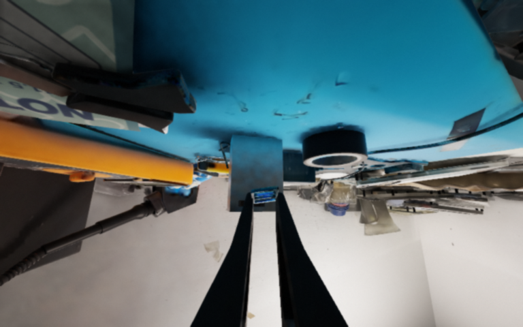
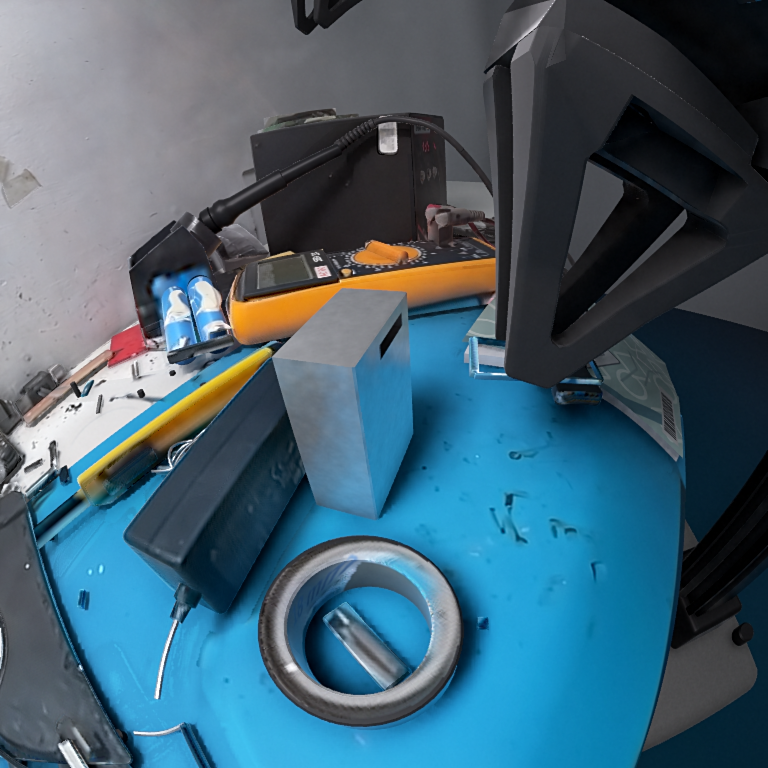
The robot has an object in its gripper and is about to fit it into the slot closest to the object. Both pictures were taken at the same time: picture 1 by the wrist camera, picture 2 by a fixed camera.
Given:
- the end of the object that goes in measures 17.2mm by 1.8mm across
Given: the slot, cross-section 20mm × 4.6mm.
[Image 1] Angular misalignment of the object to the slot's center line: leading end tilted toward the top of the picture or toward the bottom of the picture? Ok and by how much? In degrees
Down, 8°
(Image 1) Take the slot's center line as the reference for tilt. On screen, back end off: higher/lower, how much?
Higher, 8°
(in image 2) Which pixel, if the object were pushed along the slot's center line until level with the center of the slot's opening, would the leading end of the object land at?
(388, 346)
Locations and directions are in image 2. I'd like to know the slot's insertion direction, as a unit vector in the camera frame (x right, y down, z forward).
[-0.94, -0.14, 0.30]
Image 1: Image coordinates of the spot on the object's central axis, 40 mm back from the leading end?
(272, 188)
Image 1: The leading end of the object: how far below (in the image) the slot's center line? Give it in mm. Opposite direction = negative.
-1.7
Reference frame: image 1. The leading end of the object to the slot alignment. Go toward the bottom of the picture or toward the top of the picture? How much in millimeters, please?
Down, 1.7 mm
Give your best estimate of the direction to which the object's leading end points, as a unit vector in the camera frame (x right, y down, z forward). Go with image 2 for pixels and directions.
[-0.99, -0.13, 0.08]
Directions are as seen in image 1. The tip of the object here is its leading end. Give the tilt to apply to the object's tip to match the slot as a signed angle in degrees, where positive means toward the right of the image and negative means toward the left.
-10°
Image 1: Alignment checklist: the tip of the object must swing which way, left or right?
left
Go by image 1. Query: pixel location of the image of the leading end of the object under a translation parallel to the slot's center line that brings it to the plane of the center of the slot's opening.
(256, 201)
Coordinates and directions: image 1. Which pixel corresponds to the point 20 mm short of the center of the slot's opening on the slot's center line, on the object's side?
(257, 203)
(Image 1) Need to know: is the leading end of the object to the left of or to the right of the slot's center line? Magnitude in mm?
Right, 3.8 mm
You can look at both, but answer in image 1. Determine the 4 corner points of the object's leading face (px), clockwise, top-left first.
(252, 201), (276, 198), (276, 200), (252, 204)
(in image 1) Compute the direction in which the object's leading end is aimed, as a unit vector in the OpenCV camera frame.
[-0.07, 0.35, 0.94]
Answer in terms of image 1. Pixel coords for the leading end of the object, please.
(264, 201)
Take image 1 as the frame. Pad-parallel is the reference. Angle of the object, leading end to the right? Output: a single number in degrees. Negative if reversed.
-3
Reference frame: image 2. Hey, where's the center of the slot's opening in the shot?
(391, 334)
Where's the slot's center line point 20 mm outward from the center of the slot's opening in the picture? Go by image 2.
(458, 342)
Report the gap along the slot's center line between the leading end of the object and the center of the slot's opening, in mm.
23.9 mm
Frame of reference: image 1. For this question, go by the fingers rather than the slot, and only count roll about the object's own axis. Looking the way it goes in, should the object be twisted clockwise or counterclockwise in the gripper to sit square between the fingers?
It should be twisted clockwise in the gripper.
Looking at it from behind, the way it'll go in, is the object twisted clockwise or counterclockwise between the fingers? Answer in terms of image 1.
counterclockwise
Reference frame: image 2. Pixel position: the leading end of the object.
(469, 355)
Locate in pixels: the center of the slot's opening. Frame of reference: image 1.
(251, 203)
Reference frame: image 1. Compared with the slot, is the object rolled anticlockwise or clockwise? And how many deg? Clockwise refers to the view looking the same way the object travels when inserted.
Anticlockwise, 7°
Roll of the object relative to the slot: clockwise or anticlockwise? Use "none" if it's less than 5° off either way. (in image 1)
Anticlockwise
